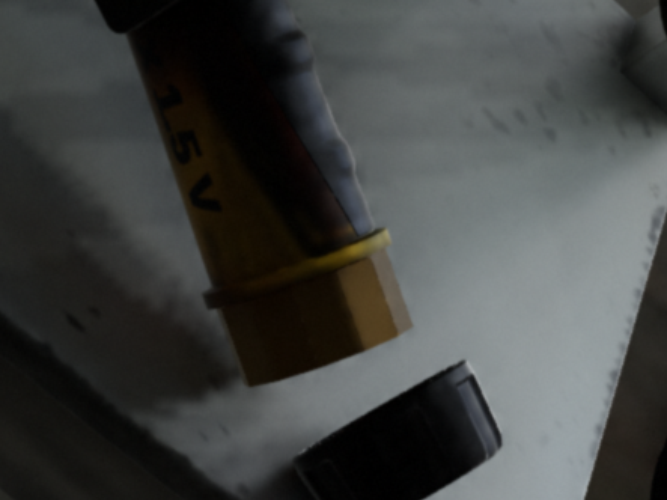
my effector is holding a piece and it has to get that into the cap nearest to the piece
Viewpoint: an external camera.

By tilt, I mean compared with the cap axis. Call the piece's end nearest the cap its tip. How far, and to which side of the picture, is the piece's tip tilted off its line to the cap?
10.0° to the left

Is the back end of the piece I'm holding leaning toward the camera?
Yes.

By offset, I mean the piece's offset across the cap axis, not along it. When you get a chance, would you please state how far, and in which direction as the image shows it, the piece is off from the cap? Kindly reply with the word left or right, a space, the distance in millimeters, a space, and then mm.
left 4 mm

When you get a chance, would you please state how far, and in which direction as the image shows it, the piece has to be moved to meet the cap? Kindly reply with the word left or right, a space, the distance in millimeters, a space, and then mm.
right 4 mm

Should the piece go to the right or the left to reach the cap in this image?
The right
